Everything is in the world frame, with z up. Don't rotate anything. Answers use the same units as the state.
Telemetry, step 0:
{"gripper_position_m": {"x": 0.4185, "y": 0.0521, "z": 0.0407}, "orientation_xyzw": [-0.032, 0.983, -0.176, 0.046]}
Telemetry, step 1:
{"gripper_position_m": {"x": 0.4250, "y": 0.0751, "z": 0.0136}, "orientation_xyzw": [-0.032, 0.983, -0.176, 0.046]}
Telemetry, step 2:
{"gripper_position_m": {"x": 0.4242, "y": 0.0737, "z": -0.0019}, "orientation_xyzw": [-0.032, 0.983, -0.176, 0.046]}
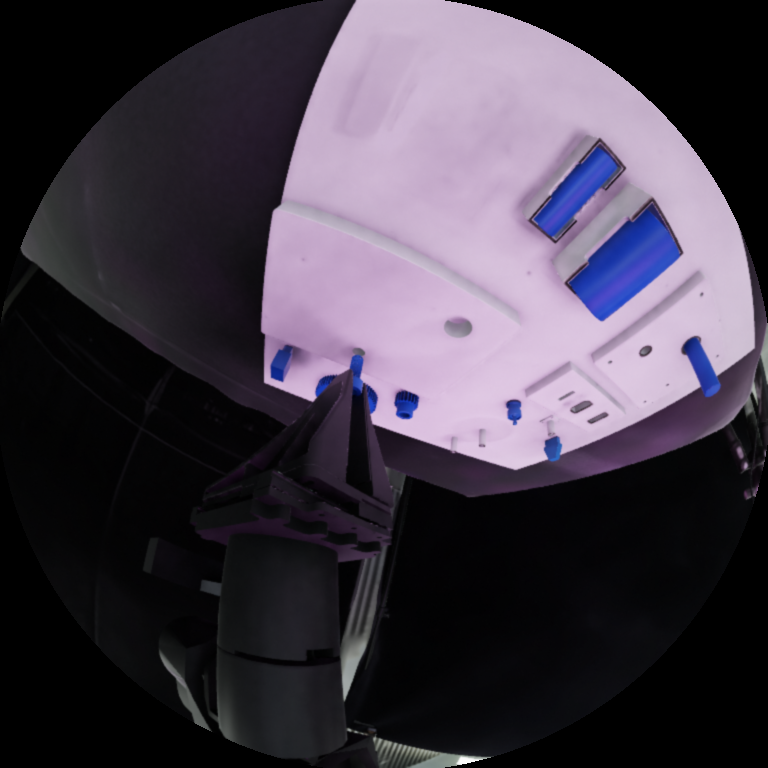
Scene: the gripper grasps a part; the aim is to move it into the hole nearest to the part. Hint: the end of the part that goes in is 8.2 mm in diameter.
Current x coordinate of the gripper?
0.4242 m

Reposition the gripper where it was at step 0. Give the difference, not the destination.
{"x": -0.0057, "y": -0.0216, "z": 0.0426}

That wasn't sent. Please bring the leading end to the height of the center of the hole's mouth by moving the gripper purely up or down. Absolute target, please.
{"x": 0.4242, "y": 0.0737, "z": -0.0100}

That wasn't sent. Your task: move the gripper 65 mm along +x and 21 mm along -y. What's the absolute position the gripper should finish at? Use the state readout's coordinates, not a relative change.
{"x": 0.4892, "y": 0.0527, "z": -0.0019}
